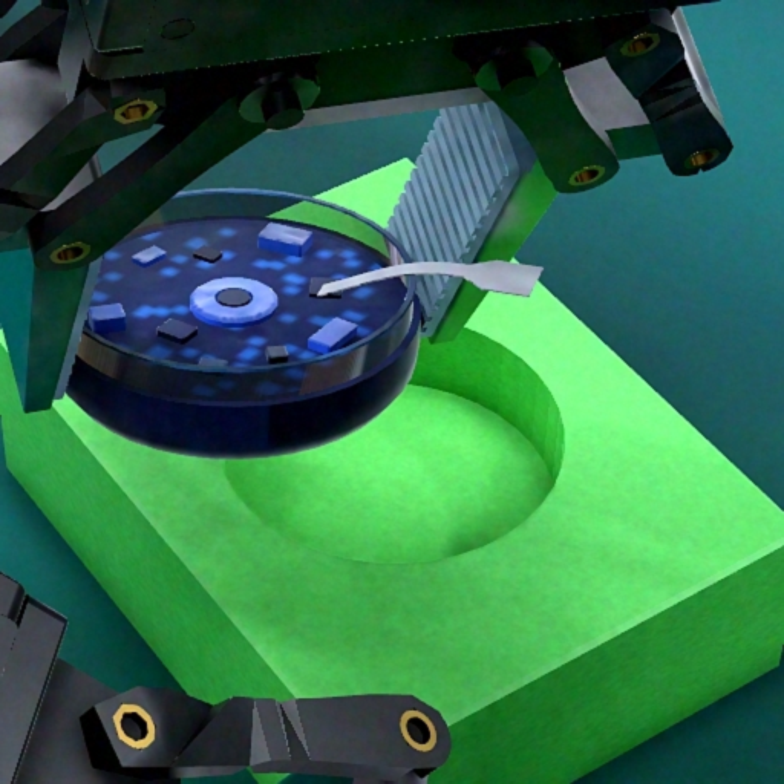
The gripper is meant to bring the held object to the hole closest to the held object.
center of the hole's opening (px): (390, 432)
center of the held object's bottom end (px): (233, 372)
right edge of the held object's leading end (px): (401, 375)
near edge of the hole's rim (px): (393, 563)
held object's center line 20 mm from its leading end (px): (233, 275)
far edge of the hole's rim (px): (388, 313)
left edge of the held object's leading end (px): (65, 369)
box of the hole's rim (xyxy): [217, 314, 565, 562]
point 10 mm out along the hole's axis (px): (392, 395)
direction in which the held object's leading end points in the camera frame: [-0.03, 0.84, 0.54]
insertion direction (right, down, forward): [-0.03, 0.71, 0.70]
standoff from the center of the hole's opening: 32.3 mm
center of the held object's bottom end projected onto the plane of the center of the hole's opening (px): (236, 496)
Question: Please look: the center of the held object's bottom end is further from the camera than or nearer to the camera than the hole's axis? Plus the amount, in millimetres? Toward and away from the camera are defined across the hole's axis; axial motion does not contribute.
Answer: 17.0 mm nearer
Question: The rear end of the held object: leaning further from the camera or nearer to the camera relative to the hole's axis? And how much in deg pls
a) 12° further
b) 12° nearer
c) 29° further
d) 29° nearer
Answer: a
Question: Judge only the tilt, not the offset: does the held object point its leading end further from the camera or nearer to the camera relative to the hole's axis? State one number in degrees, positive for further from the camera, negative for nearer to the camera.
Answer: -12
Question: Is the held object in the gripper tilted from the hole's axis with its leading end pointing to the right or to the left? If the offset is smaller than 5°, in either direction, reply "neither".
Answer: neither
